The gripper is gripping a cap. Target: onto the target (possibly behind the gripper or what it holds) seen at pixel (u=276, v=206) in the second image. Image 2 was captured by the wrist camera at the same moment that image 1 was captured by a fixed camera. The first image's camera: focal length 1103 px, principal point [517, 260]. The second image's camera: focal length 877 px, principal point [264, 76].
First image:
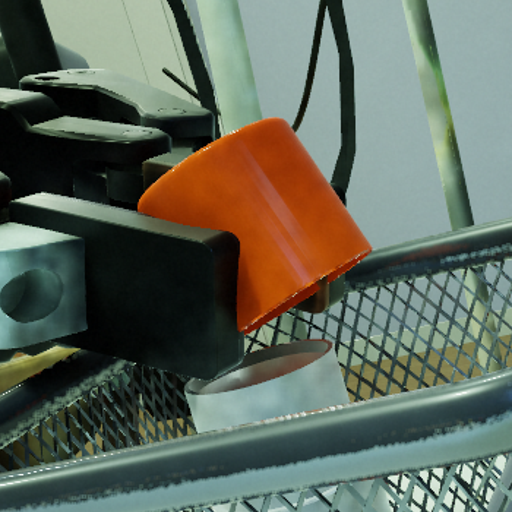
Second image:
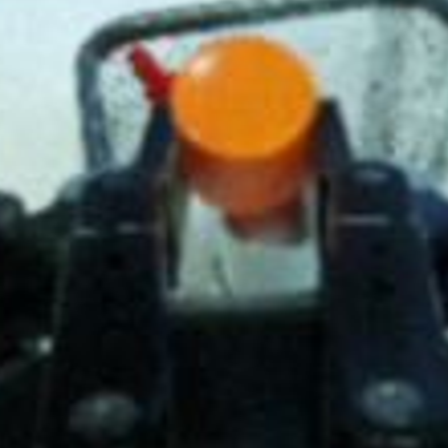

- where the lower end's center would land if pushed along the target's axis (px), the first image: [315, 347]
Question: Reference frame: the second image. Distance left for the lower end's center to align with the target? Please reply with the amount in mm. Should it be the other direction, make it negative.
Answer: -5.9
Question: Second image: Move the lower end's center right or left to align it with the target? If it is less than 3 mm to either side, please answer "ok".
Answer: right
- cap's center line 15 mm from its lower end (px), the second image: [244, 119]
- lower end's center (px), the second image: [246, 154]
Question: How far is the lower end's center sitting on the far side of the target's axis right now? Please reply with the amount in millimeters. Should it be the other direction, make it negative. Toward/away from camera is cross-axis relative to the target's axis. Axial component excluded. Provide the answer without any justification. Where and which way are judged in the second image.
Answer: 7.0
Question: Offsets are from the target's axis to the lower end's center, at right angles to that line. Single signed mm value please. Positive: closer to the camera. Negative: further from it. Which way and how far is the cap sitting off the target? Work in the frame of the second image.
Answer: -7.0
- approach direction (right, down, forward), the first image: [0.25, 0.95, 0.19]
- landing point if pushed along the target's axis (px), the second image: [247, 183]
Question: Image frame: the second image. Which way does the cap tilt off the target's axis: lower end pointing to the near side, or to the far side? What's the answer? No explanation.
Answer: far side
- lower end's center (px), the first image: [300, 296]
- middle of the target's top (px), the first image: [259, 364]
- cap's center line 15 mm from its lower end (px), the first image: [247, 216]
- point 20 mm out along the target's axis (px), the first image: [221, 242]
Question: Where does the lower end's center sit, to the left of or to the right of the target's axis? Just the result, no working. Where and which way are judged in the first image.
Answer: right
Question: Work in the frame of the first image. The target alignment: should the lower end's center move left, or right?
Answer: left
